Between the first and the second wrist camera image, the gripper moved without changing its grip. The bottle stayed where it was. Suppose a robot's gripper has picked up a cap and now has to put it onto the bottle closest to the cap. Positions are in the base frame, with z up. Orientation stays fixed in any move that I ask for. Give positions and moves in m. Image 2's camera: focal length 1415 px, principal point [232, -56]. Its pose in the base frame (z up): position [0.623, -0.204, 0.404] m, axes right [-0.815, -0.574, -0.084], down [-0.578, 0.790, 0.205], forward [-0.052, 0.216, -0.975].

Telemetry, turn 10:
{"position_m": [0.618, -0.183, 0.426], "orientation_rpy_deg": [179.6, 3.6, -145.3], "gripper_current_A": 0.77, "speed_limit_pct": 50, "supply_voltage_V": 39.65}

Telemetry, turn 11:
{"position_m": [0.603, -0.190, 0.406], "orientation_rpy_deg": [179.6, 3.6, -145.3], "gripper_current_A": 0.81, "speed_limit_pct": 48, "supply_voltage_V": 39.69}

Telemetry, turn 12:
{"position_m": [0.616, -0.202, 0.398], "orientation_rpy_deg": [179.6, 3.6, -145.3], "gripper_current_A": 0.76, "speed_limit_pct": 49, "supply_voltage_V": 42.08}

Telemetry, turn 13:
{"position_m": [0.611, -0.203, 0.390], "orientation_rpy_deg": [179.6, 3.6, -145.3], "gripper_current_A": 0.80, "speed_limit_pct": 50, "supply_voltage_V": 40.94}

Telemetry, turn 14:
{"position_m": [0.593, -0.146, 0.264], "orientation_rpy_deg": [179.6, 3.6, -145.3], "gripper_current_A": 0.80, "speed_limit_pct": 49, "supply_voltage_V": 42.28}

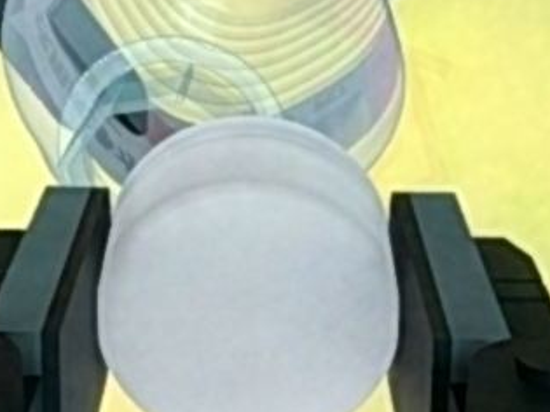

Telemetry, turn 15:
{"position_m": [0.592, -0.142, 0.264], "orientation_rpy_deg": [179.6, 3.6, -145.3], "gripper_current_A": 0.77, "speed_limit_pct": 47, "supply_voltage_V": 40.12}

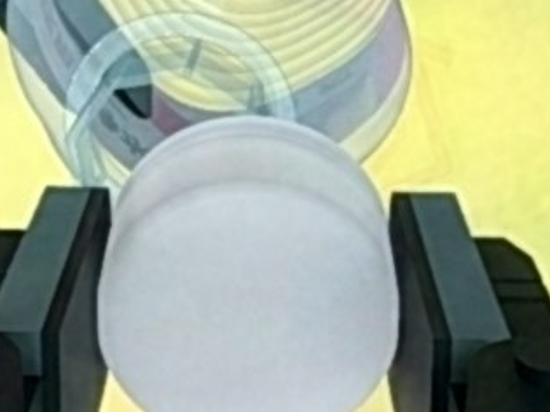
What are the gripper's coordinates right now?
[0.592, -0.142, 0.264]
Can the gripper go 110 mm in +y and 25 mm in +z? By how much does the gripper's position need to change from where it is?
[0.000, 0.110, 0.025]
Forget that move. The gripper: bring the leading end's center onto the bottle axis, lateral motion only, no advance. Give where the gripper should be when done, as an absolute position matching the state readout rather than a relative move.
[0.603, -0.137, 0.264]
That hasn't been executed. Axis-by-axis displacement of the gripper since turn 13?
[-0.019, 0.061, -0.126]
